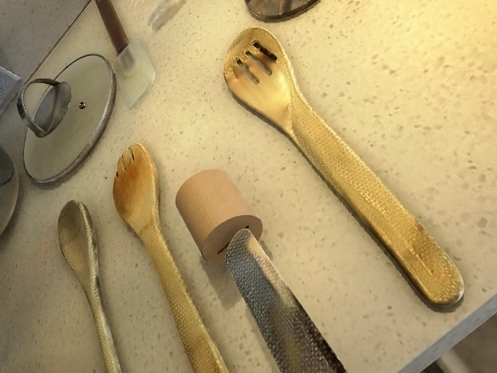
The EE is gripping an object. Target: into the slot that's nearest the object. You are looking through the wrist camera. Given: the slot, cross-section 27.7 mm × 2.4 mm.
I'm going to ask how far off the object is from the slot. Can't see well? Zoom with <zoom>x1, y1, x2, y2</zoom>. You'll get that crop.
<zoom>180, 160, 370, 350</zoom>
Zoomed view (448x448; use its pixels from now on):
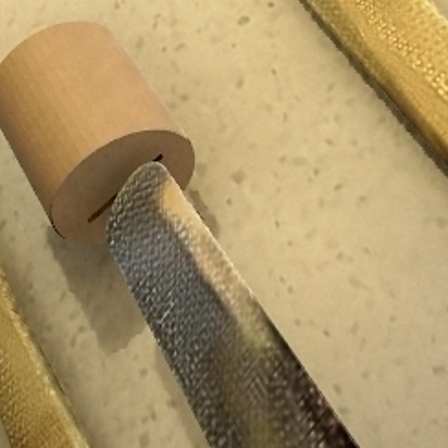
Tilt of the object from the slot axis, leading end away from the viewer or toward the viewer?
Away
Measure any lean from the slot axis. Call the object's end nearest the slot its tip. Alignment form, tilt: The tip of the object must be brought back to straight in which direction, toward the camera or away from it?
The tip must be brought back 19.3° toward the camera.
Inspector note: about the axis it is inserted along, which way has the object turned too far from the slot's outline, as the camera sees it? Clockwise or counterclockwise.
counterclockwise
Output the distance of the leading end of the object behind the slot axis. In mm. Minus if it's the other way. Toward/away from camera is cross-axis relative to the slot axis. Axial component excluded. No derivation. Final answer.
-5.7
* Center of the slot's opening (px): [125, 188]
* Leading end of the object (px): [123, 187]
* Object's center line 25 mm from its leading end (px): [155, 238]
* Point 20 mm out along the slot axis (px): [158, 243]
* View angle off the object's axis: 35.6°
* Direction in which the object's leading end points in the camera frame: [-0.34, -0.39, 0.85]
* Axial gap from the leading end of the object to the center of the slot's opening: 3.5 mm
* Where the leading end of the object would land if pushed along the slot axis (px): [117, 178]
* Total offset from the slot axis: 5.7 mm
